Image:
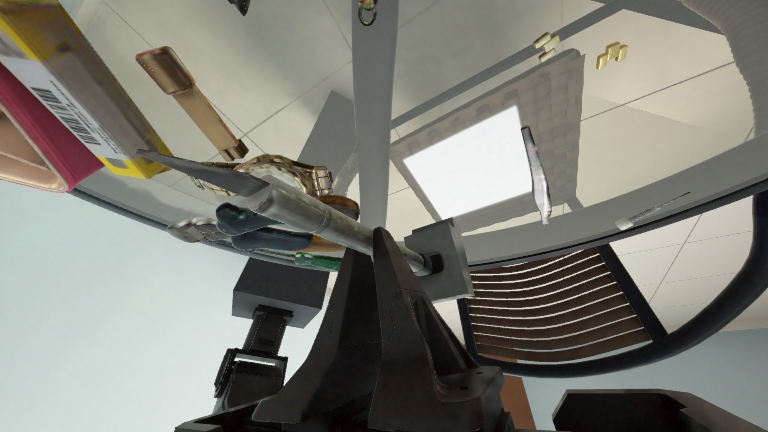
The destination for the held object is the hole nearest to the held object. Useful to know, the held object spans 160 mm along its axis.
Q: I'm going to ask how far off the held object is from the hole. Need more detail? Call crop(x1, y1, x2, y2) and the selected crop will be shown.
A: crop(350, 220, 450, 320)
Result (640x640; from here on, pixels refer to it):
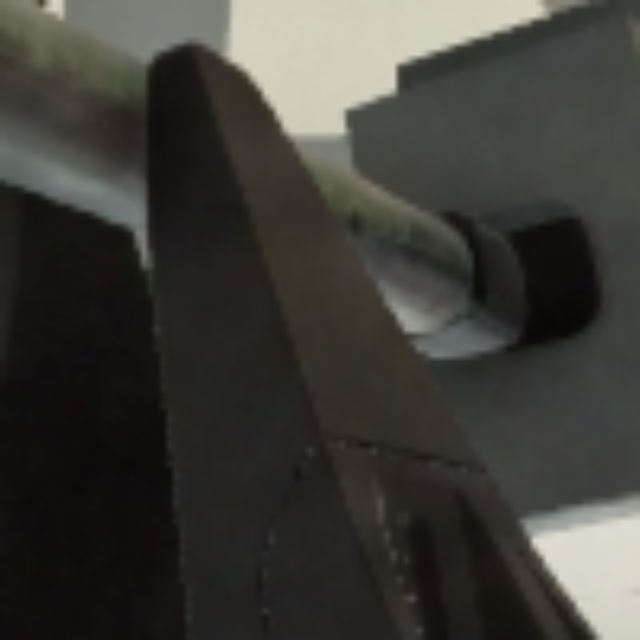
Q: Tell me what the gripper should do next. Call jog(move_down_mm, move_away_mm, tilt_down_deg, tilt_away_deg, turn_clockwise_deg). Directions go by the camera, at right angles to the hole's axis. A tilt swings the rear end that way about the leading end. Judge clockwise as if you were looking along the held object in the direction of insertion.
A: jog(-4.9, -4.1, 1, -1, 0)
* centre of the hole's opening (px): (522, 275)
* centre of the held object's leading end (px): (469, 297)
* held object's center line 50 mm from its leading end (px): (261, 203)
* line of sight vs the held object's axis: 24°
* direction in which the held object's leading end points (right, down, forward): [0.52, 0.34, 0.78]
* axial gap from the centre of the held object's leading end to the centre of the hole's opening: 2.4 mm
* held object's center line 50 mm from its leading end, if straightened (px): (262, 213)
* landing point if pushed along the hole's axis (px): (477, 300)
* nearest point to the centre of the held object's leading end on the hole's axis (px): (515, 272)
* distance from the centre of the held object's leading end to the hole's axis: 6.4 mm
